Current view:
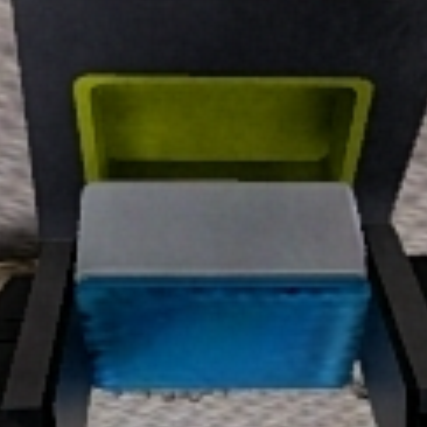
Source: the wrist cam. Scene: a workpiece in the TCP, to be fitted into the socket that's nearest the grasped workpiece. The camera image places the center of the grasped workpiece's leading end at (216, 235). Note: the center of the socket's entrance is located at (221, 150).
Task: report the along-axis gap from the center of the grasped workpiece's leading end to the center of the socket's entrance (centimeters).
1.64
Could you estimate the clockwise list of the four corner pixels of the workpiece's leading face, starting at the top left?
(83, 177), (359, 178), (330, 285), (91, 285)
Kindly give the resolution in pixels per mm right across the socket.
5.4
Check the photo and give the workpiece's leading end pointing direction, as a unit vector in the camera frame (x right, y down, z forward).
[-0.02, -0.65, 0.76]
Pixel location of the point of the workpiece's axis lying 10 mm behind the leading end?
(219, 287)
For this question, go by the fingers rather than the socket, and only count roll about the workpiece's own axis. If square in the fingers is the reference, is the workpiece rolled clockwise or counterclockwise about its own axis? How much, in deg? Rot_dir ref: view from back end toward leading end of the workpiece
5° clockwise
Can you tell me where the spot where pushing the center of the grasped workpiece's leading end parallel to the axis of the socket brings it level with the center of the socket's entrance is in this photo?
(211, 160)
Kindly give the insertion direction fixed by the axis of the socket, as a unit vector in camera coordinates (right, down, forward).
[-0.03, -0.65, 0.76]
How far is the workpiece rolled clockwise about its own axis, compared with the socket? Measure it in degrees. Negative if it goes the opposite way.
0
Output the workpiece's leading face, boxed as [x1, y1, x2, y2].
[83, 177, 359, 285]
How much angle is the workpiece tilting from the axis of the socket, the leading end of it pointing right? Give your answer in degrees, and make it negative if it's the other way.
0
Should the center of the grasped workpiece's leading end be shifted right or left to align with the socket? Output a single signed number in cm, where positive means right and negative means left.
0.20
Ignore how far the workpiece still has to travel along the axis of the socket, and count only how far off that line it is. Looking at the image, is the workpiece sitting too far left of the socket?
Yes
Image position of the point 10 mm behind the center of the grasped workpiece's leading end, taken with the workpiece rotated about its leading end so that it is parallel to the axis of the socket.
(219, 287)
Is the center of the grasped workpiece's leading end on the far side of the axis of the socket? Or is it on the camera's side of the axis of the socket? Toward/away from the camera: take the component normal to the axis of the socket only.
Far side
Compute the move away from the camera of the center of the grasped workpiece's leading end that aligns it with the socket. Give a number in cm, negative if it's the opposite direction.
-0.29
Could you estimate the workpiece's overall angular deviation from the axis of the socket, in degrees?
0
